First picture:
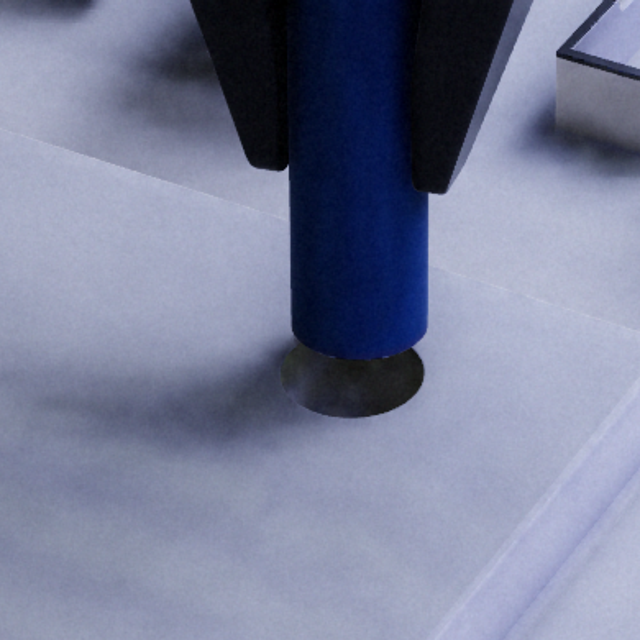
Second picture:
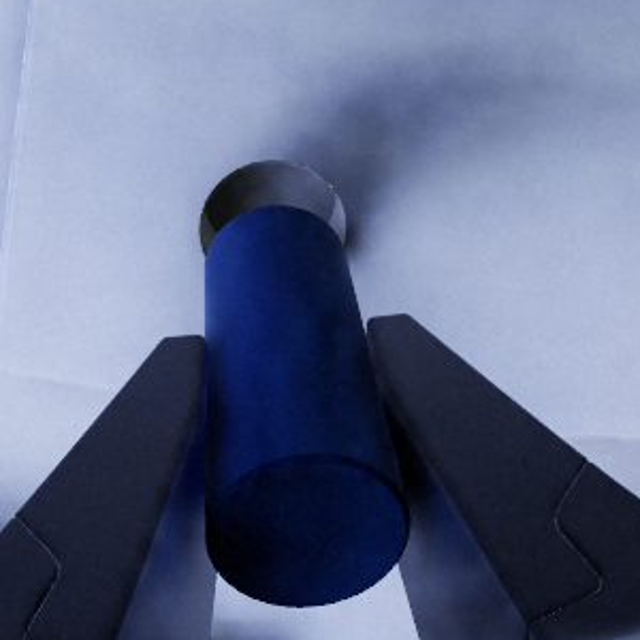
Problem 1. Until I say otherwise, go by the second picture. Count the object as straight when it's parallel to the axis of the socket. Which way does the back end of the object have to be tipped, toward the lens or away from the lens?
Toward the lens

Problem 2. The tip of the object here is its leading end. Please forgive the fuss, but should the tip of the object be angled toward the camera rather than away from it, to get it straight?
No

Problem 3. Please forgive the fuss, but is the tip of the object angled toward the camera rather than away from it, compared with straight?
Yes

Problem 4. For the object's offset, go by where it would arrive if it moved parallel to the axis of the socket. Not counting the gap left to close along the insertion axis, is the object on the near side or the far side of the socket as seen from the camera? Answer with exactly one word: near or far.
far

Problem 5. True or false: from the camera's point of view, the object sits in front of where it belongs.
False

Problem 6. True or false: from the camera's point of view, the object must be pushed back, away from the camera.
False
